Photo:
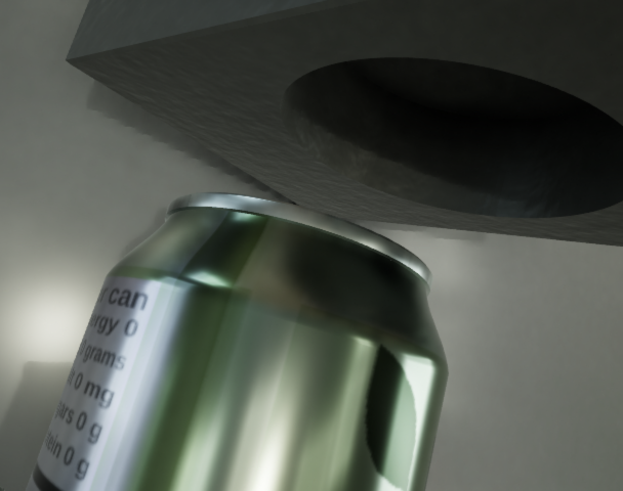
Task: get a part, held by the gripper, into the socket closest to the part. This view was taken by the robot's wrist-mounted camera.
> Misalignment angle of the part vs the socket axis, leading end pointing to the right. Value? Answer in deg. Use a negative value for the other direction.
-1
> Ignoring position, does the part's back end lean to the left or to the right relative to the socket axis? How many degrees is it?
Right, 1°
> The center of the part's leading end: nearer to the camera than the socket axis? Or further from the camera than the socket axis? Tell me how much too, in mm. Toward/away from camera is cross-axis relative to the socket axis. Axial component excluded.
Nearer, 2 mm
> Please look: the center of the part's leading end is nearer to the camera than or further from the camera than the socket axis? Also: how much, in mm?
Nearer, 2 mm
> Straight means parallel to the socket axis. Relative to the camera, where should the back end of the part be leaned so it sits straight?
Away from the camera
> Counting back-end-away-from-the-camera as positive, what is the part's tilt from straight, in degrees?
-5 degrees
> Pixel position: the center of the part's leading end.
[298, 248]
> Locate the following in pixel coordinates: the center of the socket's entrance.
[444, 156]
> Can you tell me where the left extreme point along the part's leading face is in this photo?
[173, 216]
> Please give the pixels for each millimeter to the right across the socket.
4.9
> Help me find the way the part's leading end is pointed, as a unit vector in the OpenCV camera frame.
[0.27, -0.93, 0.25]
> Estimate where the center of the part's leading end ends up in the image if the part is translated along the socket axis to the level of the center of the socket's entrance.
[336, 125]
